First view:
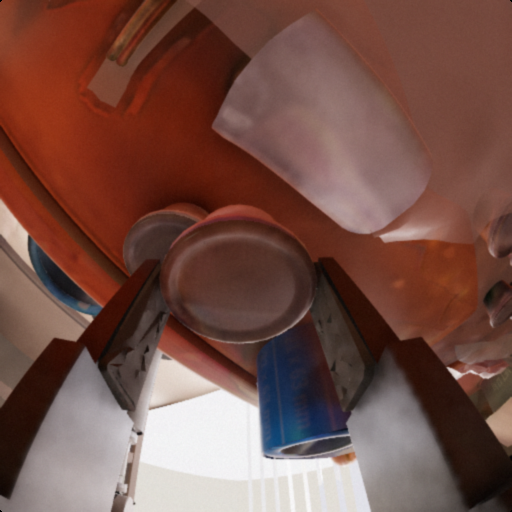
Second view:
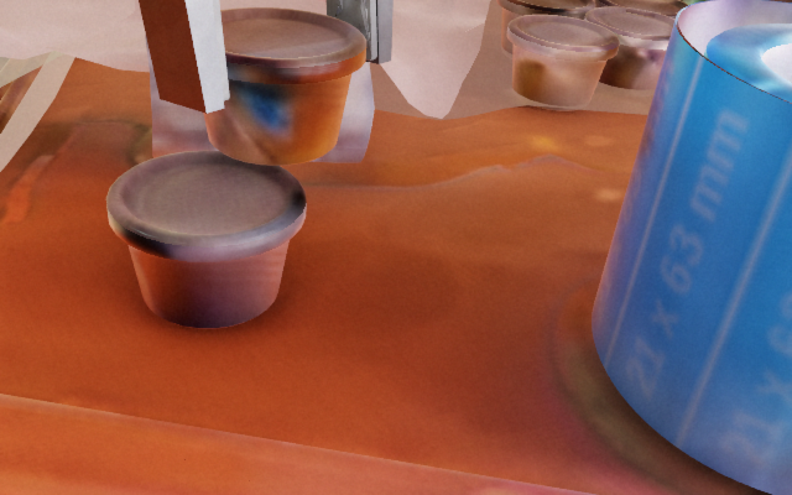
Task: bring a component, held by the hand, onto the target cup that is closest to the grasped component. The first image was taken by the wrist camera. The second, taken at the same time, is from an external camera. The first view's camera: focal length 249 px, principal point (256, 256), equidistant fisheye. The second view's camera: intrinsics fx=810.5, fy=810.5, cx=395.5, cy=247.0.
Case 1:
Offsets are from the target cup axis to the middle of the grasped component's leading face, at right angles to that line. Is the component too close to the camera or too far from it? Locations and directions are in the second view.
Too far

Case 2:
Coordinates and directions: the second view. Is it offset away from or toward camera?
Away

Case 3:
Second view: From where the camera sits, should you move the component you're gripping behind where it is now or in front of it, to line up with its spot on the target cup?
In front

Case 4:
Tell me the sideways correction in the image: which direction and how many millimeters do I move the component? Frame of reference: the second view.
Left, 14.2 mm
